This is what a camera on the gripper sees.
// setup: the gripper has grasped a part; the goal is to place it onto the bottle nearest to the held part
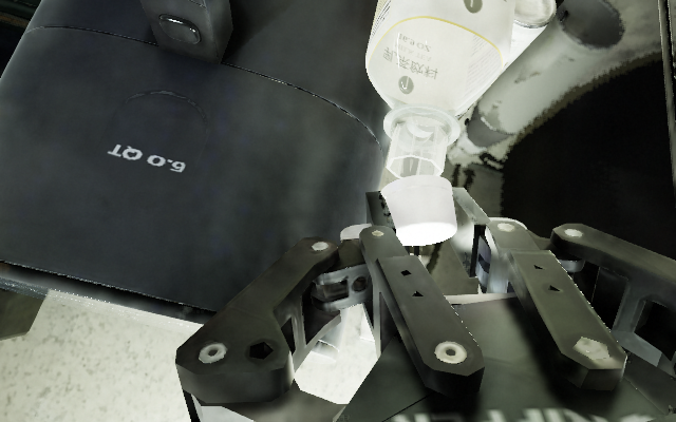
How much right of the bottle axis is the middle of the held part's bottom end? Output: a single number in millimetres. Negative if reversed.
2.0

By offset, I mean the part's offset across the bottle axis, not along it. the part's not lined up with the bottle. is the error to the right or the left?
to the right

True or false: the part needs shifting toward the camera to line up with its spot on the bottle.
True

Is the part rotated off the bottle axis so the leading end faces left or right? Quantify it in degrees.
left, 15°

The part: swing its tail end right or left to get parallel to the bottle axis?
left

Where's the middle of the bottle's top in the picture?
(413, 169)

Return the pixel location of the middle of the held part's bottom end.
(415, 191)

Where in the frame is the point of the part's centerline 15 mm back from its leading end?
(419, 224)

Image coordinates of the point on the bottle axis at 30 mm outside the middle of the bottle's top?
(402, 236)

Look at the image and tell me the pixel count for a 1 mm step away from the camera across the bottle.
1.1

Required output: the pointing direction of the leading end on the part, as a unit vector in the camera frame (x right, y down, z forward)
[-0.04, -0.92, 0.39]

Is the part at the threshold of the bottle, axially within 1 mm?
no

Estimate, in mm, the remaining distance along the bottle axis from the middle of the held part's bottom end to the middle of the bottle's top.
8.7 mm

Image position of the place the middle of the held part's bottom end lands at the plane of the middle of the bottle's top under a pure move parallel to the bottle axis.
(418, 172)
